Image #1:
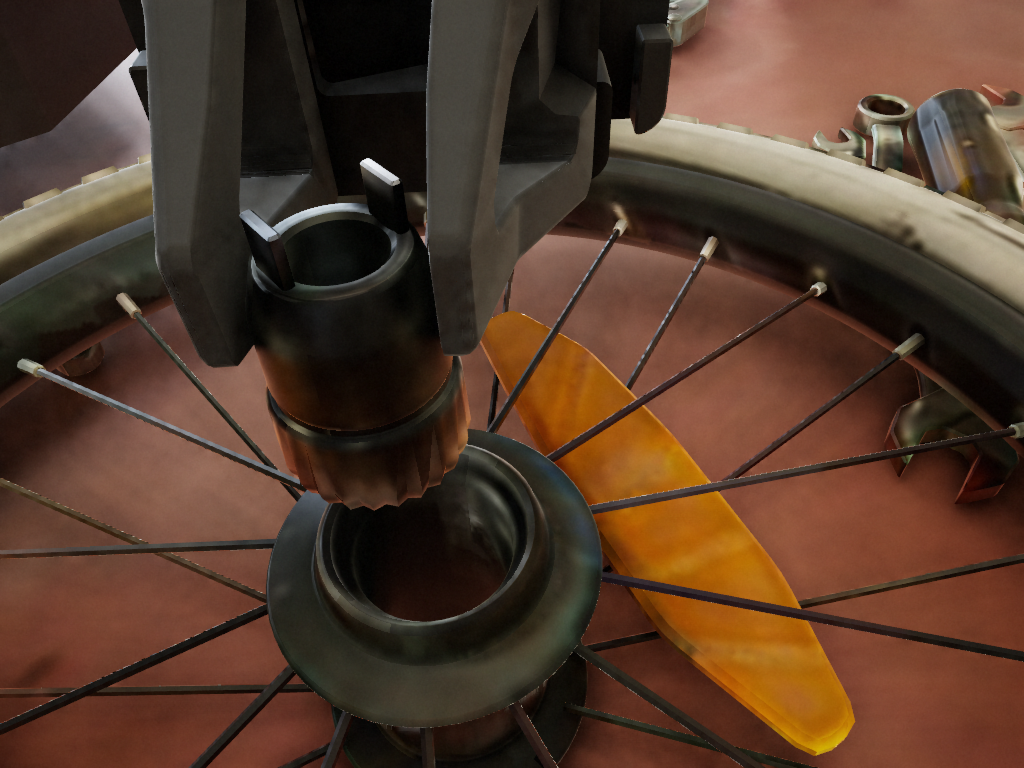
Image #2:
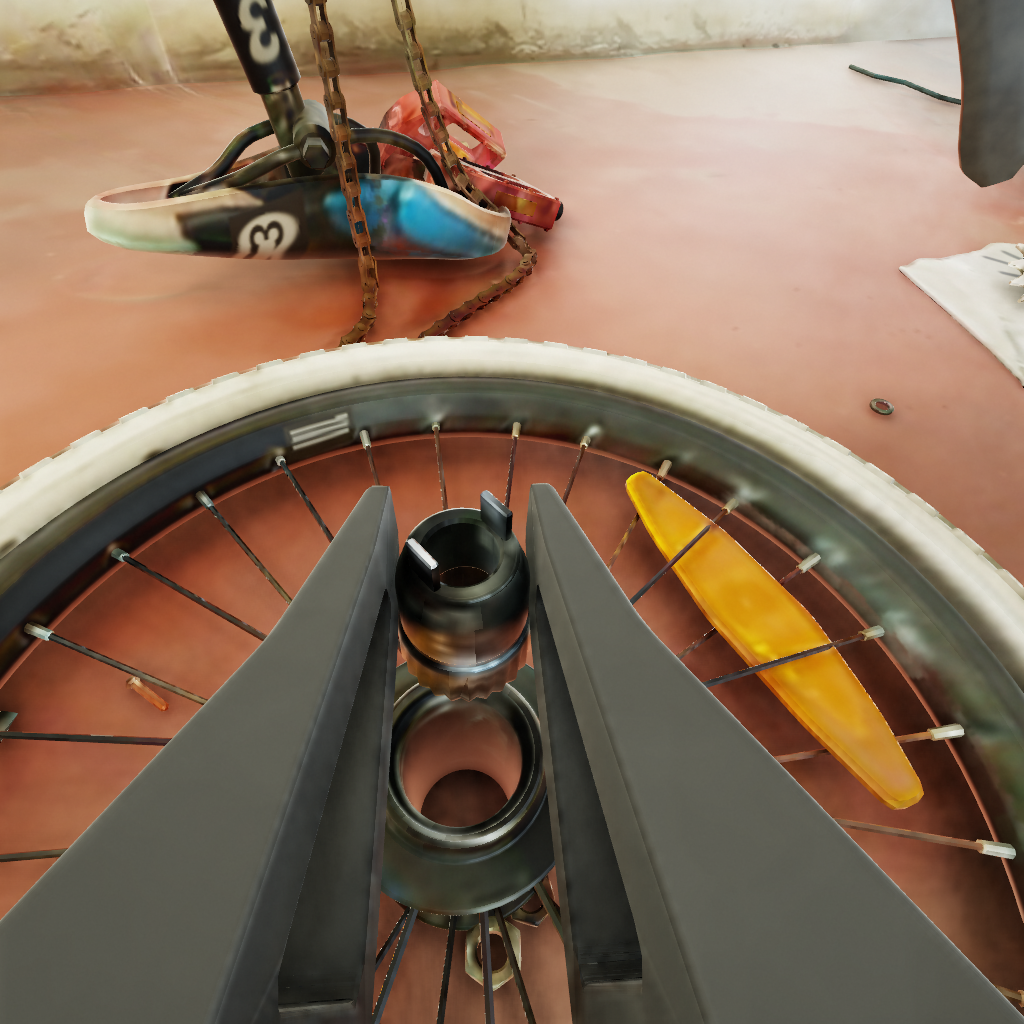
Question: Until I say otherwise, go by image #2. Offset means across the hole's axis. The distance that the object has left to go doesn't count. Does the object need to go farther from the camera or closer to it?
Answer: Closer to the camera, by 8.6 mm.
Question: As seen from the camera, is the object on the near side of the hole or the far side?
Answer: far
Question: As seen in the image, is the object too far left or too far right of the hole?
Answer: Too far right
